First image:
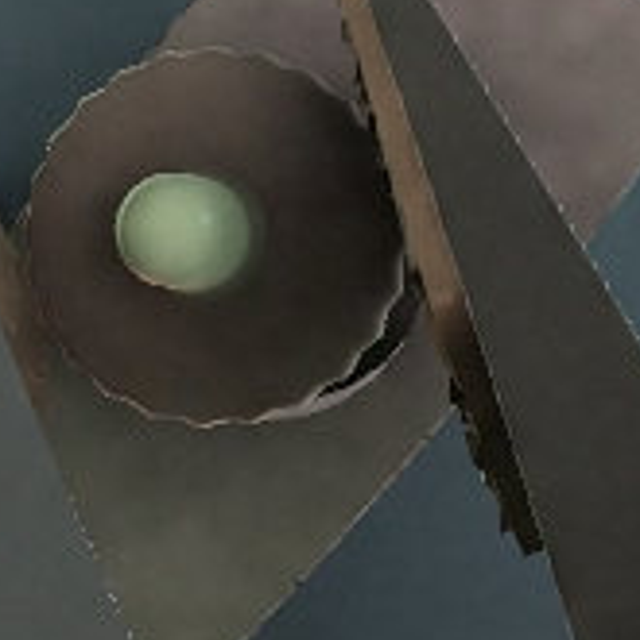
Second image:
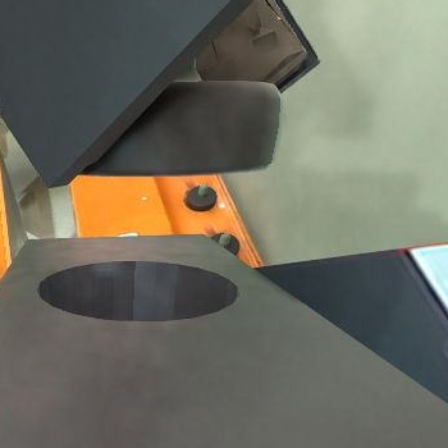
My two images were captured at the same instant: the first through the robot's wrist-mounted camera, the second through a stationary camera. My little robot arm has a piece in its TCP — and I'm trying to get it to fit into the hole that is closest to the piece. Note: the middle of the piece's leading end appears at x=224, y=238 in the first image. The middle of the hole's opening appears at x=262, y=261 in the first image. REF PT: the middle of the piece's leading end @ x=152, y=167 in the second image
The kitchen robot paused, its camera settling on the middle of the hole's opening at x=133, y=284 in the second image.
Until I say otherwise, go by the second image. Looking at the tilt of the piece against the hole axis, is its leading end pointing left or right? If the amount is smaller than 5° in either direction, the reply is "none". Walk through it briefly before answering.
Leading end at x=152, y=167
10 mm back along its center line: x=157, y=97
If it were straight, that would be at x=155, y=98
The difference has a component of 1.9 px right
At about 6.72 px/mm, that's 1.9 / 6.72 = 0.3 mm
Its back end leans asin(0.3 / 10) = 2° that way, so its leading end points left
Answer: none
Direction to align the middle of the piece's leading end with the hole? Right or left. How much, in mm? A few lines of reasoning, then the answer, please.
Leading end at x=152, y=167, hole at x=133, y=284
Gap along the axis ≈ 20.8 mm
Pushed straight in, it lands at x=145, y=287
Its miss has a component of 12.5 px right
Scale that way ≈ 5.45 px/mm
Offset = 12.5 / 5.45 = 2.3 mm
Answer: 2.3 mm left
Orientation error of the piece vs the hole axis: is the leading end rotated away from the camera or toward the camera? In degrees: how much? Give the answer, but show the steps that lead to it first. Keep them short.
If it were straight, the piece would be seen about 88° from end-on
It's seen about 86° from end-on
Its back end leans 88 - 86 = 2° toward the camera, so its leading end points away from the camera
Answer: 2° away
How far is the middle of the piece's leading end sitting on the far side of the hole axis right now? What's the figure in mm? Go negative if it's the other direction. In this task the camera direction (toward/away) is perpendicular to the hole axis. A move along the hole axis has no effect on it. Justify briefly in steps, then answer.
Leading end at x=152, y=167, hole at x=133, y=284
Gap along the axis ≈ 20.8 mm
Pushed straight in, it lands at x=145, y=287
Its miss has a component of 2.7 px toward the camera
Scale that way ≈ 1.62 px/mm
Offset = 2.7 / 1.62 = 1.7 mm
Answer: -1.7
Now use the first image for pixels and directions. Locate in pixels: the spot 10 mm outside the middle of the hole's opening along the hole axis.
x=247, y=263
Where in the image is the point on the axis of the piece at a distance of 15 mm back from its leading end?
x=190, y=232
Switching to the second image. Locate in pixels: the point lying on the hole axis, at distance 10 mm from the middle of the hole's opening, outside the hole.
x=135, y=231
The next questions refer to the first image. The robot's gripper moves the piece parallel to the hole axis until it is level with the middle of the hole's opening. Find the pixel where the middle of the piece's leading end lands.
x=259, y=236
